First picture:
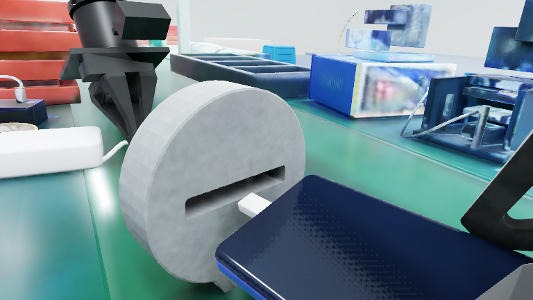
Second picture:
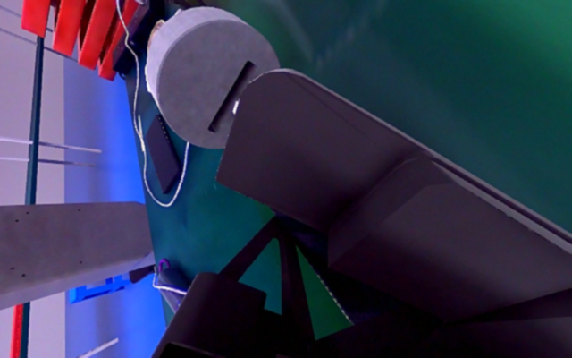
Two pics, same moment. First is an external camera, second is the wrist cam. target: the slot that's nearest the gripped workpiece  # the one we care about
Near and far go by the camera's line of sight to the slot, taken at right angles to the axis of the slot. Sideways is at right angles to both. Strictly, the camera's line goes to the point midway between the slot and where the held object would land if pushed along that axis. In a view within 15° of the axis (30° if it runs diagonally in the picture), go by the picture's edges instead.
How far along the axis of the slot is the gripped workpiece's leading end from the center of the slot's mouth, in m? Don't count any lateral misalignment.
0.005 m
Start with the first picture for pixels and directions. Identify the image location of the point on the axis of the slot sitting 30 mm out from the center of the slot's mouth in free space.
(281, 210)
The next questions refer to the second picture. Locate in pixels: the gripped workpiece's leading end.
(236, 106)
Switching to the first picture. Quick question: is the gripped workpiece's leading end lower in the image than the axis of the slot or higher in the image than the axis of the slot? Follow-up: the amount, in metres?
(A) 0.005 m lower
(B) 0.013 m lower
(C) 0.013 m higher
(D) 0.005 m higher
A
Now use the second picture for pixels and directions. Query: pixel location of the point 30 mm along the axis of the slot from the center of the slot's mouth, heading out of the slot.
(247, 119)
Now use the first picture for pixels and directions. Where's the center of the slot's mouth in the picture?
(241, 189)
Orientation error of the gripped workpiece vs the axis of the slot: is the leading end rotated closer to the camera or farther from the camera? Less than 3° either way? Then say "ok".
ok
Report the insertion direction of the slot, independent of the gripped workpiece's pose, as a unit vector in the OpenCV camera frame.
[-0.70, -0.27, 0.66]
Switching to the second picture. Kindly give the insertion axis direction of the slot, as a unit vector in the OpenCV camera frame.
[-0.57, -0.71, 0.42]
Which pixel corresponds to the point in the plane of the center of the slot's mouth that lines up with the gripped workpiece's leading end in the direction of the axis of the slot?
(234, 103)
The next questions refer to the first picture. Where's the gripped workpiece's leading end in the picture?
(245, 201)
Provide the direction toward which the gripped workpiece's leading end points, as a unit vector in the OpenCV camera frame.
[-0.71, -0.26, 0.66]
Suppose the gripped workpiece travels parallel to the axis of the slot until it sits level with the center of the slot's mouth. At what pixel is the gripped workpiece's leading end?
(239, 197)
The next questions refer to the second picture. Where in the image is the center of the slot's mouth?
(231, 100)
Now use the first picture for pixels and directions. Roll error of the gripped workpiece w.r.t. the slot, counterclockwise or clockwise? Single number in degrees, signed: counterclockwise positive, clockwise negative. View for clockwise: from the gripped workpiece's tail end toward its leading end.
15
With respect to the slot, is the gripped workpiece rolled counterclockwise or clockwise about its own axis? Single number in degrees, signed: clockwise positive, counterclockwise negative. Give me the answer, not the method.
-15
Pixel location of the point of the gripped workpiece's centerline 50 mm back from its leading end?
(320, 242)
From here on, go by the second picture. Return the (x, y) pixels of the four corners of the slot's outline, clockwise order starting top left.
(248, 59), (257, 67), (217, 133), (206, 130)
